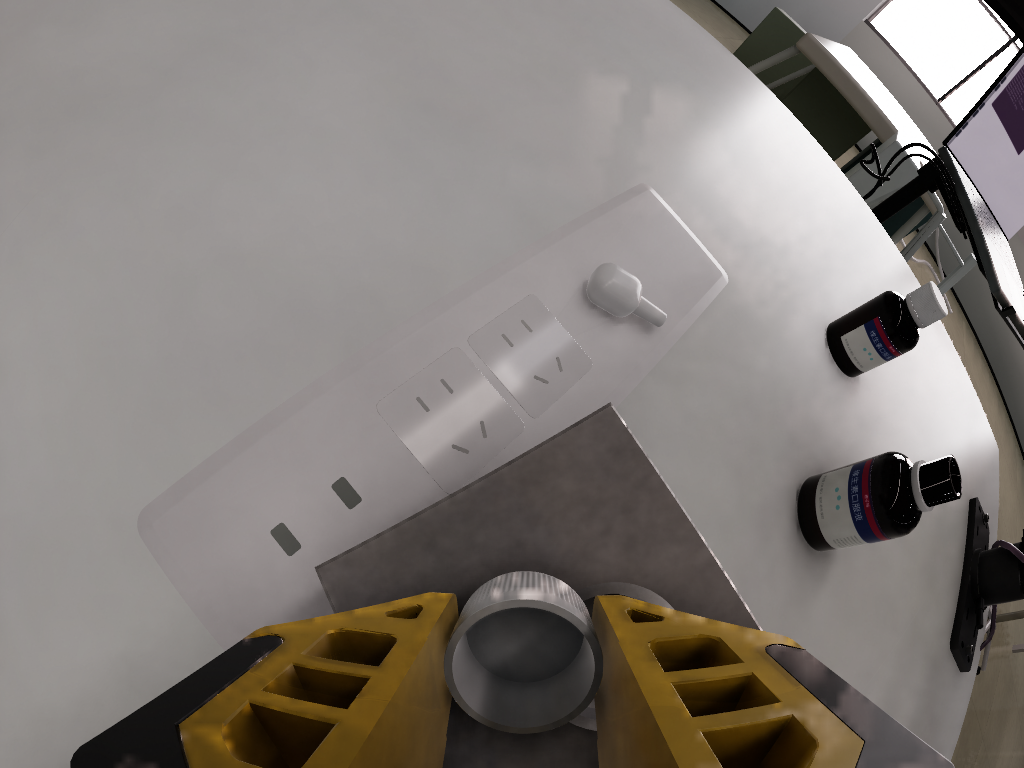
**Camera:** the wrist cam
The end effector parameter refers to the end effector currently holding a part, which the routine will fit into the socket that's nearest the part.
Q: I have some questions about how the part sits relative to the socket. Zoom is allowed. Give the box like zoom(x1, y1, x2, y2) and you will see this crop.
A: zoom(190, 238, 720, 768)
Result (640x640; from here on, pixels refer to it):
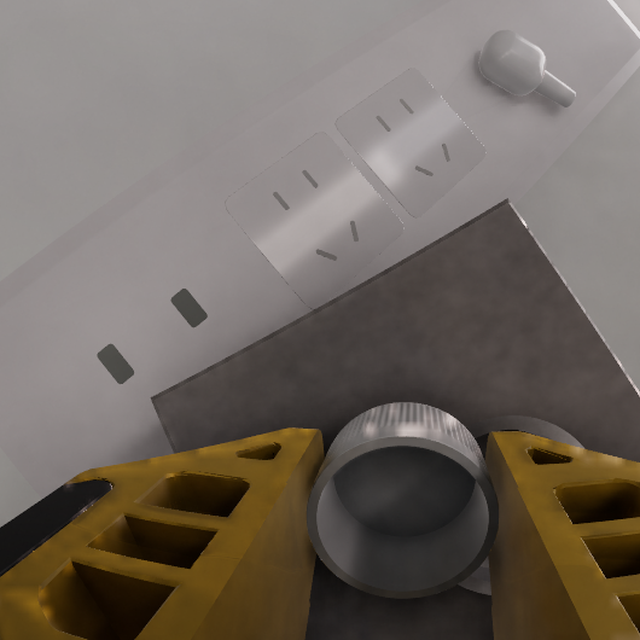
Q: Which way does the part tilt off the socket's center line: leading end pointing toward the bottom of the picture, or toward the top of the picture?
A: Up
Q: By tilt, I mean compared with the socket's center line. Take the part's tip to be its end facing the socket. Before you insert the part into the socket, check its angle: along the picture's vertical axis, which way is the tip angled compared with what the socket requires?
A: Up
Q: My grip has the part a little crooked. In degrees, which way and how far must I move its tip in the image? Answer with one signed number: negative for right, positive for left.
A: -3°
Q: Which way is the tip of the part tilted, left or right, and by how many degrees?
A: Left, 3 degrees
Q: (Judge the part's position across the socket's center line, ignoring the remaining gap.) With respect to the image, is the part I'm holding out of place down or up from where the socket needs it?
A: up
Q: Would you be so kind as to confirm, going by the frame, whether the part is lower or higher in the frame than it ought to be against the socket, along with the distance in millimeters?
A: Higher, 8 mm
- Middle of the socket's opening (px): (509, 507)
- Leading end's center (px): (404, 473)
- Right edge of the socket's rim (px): (589, 500)
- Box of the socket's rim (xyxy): [428, 430, 589, 582]
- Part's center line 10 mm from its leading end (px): (403, 496)
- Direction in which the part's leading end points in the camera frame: [0.04, 0.12, 0.99]
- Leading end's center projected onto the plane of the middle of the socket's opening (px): (407, 470)
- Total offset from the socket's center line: 20 mm
